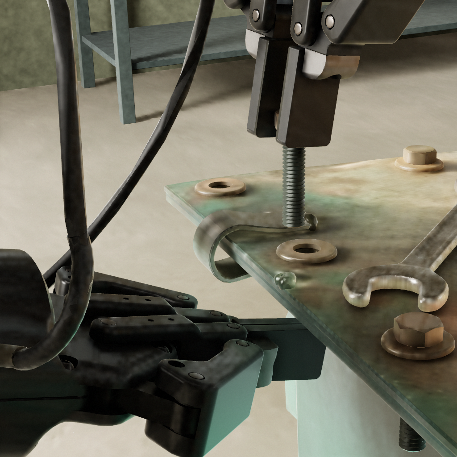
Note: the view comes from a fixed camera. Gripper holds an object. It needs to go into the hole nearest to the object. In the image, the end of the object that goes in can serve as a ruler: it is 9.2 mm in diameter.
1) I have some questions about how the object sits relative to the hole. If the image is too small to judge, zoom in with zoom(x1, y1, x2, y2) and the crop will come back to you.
zoom(240, 130, 380, 270)
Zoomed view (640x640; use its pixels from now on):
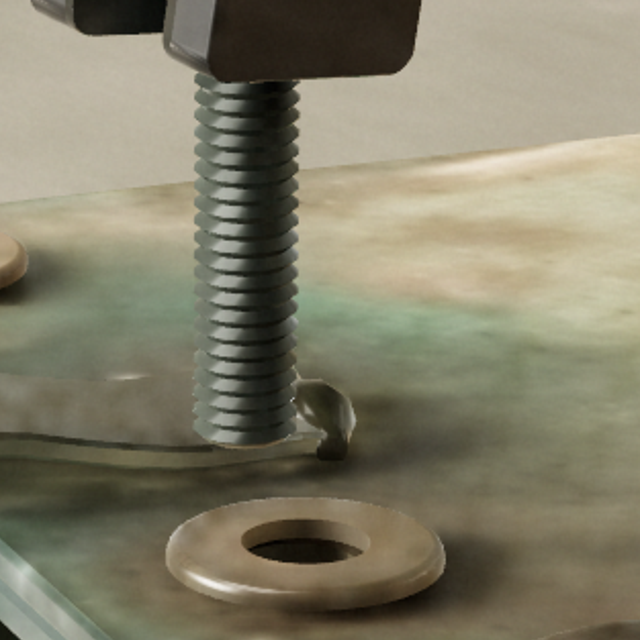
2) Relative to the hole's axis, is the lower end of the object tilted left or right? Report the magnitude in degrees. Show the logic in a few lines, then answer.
Lower end at [244, 434]
30 mm back along its center line: [247, 105]
If it were straight, that would be at [249, 103]
The difference has a component of 2.5 px left
At about 11.75 px/mm, that's 2.5 / 11.75 = 0.2 mm
Its tail end leans asin(0.2 / 30) = 0° that way
Final answer: 0°
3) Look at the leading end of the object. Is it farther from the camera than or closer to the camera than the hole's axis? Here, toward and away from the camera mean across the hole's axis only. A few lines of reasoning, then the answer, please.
Lower end at [244, 434], hole at [305, 542]
Gap along the axis ≈ 7.0 mm
Pushed straight in, it lands at [243, 509]
Its miss has a component of 31.8 px farther from the camera
Scale that way ≈ 3.94 px/mm
Offset = 31.8 / 3.94 = 8.1 mm
Final answer: farther
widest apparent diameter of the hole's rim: 130 px
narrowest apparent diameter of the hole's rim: 44 px
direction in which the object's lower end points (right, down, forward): [0.01, 0.94, 0.35]
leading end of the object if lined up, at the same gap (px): [306, 466]
